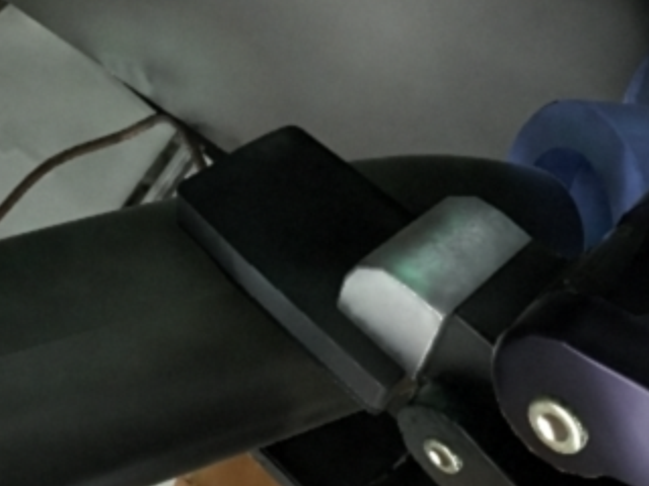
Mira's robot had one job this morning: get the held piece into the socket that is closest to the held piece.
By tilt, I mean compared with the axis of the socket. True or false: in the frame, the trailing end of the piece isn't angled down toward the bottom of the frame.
False
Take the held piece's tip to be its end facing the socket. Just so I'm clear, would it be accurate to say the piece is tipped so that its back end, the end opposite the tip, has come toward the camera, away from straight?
Yes
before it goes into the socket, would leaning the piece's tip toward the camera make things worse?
no
